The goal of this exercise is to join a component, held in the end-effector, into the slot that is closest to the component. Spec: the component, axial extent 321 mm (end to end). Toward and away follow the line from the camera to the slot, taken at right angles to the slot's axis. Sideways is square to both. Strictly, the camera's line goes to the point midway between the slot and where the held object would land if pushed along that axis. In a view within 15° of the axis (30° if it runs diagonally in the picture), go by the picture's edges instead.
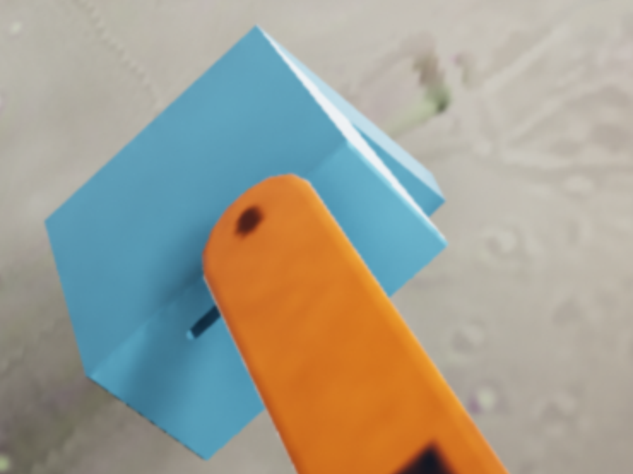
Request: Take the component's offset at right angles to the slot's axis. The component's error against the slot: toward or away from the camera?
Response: Toward

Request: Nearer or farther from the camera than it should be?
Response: nearer

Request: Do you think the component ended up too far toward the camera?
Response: Yes
